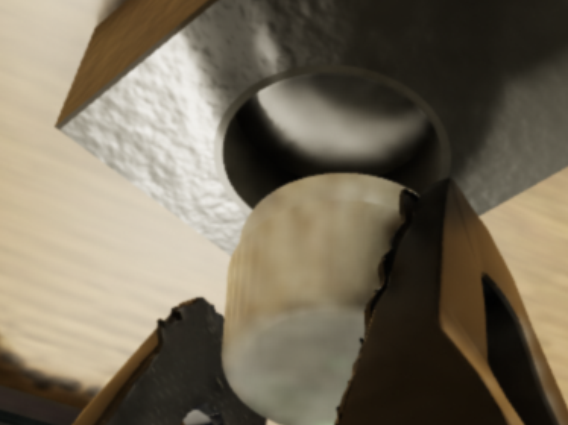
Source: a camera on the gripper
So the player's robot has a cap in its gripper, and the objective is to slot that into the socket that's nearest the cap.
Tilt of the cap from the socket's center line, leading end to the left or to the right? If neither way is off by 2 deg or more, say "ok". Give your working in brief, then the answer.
Leading end at (345, 249)
20 mm back along its center line: (340, 367)
If it were straight, that would be at (339, 367)
The difference has a component of 1.6 px to the right
At about 8.16 px/mm, that's 1.6 / 8.16 = 0.2 mm
Its tail end leans asin(0.2 / 20) = 1° that way, so its leading end points to the left
=> ok

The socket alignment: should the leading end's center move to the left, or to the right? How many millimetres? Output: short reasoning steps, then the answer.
Leading end at (345, 249), socket at (331, 161)
Gap along the axis ≈ 12.5 mm
Pushed straight in, it lands at (348, 187)
Its miss has a component of 17.9 px to the right
Scale that way ≈ 6.88 px/mm
Offset = 17.9 / 6.88 = 2.6 mm
=> 2.6 mm left

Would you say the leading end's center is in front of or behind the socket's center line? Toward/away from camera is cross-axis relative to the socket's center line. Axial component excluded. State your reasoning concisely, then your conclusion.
Leading end at (345, 249), socket at (331, 161)
Gap along the axis ≈ 12.5 mm
Pushed straight in, it lands at (348, 187)
Its miss has a component of 25.2 px away from the viewer
Scale that way ≈ 5.1 px/mm
Offset = 25.2 / 5.1 = 4.9 mm
=> behind

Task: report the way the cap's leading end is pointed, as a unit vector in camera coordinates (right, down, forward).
[0.03, -0.68, 0.73]
